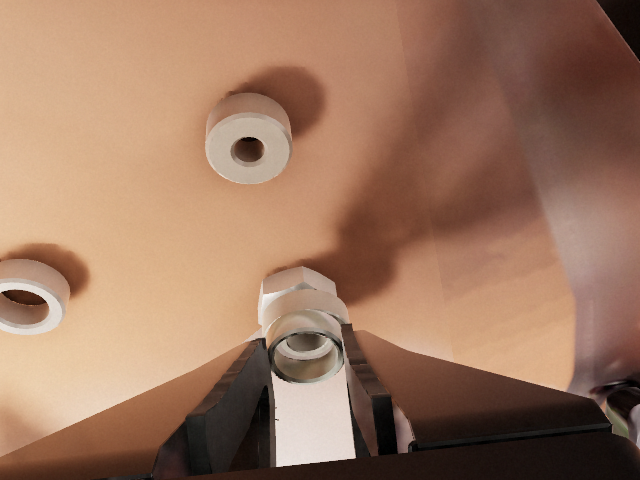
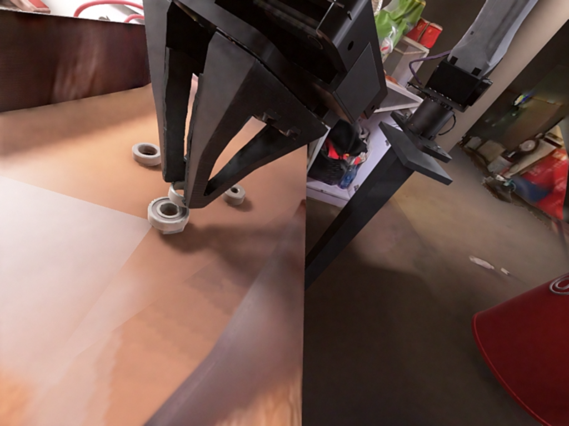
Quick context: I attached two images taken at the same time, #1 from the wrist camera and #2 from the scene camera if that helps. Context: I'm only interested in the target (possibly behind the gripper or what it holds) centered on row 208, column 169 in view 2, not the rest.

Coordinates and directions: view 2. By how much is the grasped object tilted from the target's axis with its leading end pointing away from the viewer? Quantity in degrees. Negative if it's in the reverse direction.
-5

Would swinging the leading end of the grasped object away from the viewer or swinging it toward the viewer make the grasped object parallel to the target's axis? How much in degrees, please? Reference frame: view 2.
away, 5°

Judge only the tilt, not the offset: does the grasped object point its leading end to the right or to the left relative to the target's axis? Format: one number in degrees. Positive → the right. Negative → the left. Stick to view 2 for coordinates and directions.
-7

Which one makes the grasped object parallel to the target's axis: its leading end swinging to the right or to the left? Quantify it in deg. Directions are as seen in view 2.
right, 7°

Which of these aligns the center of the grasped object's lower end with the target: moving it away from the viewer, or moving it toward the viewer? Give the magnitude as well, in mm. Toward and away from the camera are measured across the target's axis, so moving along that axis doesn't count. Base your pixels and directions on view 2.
toward, 5 mm

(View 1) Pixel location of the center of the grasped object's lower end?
(304, 337)

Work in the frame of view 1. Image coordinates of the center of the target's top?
(307, 340)

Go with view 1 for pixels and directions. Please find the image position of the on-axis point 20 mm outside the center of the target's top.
(313, 411)

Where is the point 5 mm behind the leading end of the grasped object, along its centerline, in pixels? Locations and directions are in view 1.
(305, 352)

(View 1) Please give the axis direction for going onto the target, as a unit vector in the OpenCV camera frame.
[-0.08, -0.68, 0.73]

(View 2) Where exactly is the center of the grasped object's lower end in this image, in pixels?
(184, 198)

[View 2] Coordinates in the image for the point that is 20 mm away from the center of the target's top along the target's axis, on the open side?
(172, 182)

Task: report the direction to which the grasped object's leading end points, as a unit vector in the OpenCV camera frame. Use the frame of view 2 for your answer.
[-0.46, 0.72, 0.51]

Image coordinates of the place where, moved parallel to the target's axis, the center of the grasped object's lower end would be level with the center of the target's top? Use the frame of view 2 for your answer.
(183, 204)

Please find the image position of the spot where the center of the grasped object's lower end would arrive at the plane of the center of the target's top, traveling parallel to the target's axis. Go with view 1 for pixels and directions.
(303, 318)
